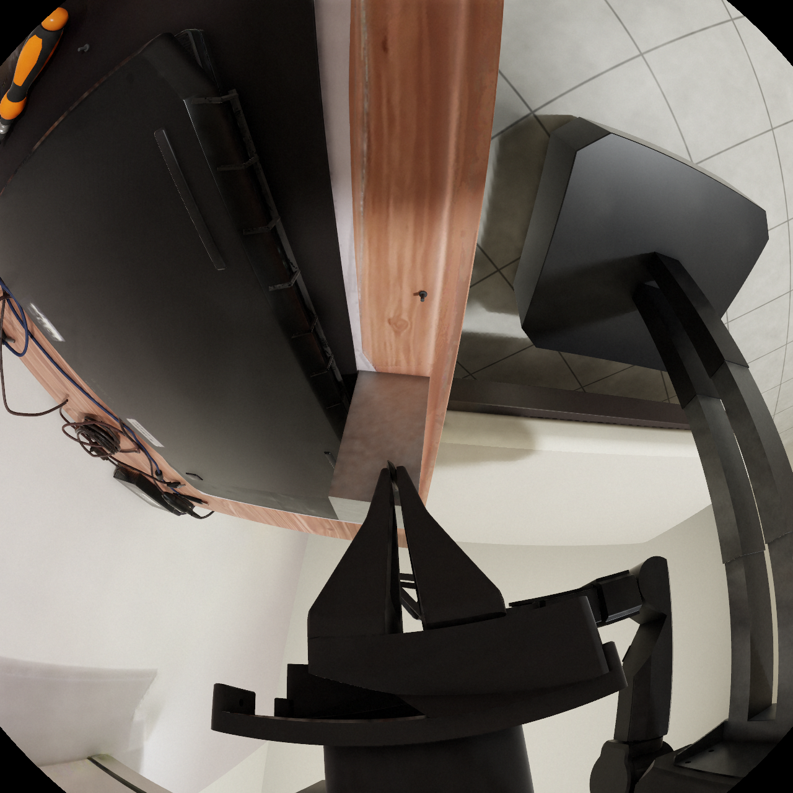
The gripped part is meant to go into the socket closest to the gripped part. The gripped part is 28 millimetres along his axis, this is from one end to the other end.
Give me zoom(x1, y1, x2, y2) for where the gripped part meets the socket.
zoom(340, 430, 440, 530)
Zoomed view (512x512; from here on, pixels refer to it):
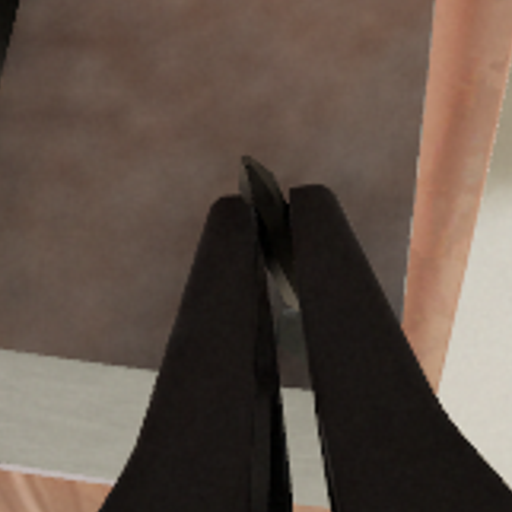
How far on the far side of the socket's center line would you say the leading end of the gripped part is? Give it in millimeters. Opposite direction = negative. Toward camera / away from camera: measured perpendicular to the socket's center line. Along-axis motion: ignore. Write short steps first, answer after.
Leading end at [309, 293], socket at [307, 330]
Gap along the axis ≈ 17.9 mm
Pushed straight in, it lands at [307, 363]
Its miss has a component of 32.9 px towards the camera
Scale that way ≈ 9.39 px/mm
Offset = 32.9 / 9.39 = 3.5 mm
Answer: -3.5
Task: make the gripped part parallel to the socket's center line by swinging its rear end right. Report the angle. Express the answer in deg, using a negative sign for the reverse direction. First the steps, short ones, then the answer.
Leading end at [309, 293]
20 mm back along its center line: [265, 202]
If it were straight, that would be at [311, 195]
The difference has a component of 45.4 px left
At about 12.61 px/mm, that's 45.4 / 12.61 = 3.6 mm
Its rear end leans asin(3.6 / 20) = 10° that way, so its leading end points right
Answer: 10
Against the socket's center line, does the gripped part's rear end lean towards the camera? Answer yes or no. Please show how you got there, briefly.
Leading end at [309, 293]
20 mm back along its center line: [265, 202]
If it were straight, that would be at [311, 195]
The difference has a component of 6.5 px towards the camera
At about 11.27 px/mm, that's 6.5 / 11.27 = 0.6 mm
Its rear end leans asin(0.6 / 20) = 2° that way, so its leading end points away from the camera
Answer: Yes
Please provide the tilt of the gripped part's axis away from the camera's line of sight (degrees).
24°
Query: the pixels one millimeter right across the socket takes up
10.2
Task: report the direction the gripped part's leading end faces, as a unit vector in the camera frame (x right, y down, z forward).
[0.18, 0.58, 0.79]
